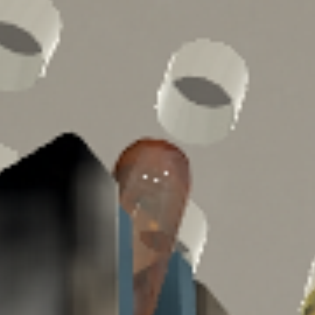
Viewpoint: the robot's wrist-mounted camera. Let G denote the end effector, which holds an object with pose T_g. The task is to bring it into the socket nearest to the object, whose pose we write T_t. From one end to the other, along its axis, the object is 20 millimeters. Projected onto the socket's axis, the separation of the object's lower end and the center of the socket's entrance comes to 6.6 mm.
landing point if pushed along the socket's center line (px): (177, 103)
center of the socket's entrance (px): (195, 110)
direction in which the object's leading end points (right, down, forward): [0.22, -0.72, 0.66]
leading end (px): (160, 150)
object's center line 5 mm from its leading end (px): (146, 195)
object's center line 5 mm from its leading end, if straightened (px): (147, 187)
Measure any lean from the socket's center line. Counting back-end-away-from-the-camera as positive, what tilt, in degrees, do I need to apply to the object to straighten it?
-9 degrees
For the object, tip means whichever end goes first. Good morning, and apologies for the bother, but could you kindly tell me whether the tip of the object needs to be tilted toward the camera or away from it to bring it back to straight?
Away
